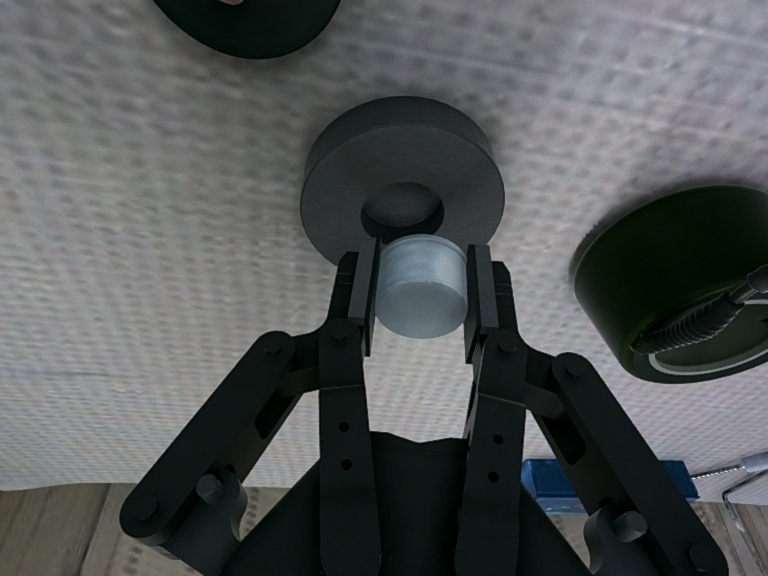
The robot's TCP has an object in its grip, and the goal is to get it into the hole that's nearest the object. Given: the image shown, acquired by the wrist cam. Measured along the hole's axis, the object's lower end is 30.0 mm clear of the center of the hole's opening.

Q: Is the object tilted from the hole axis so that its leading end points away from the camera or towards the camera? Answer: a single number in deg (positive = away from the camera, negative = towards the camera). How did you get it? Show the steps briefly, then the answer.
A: Leading end at x=422, y=268
20 mm back along its center line: x=420, y=309
If it were straight, that would be at x=426, y=310
The difference has a component of 1.1 px towards the camera
At about 1.76 px/mm, that's 1.1 / 1.76 = 0.6 mm
Its tail end leans asin(0.6 / 20) = 2° that way, so its leading end points away from the camera
Answer: +2
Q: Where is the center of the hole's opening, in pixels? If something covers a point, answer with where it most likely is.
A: x=402, y=216
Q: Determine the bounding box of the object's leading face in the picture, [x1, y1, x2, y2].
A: [376, 233, 468, 297]
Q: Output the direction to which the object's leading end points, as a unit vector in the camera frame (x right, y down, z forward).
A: [0.08, -0.74, 0.66]
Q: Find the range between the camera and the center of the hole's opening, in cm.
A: 19.6 cm
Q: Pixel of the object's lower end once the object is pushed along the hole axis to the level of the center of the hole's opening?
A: x=416, y=215
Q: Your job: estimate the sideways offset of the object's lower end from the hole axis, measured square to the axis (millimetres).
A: 5.7 mm
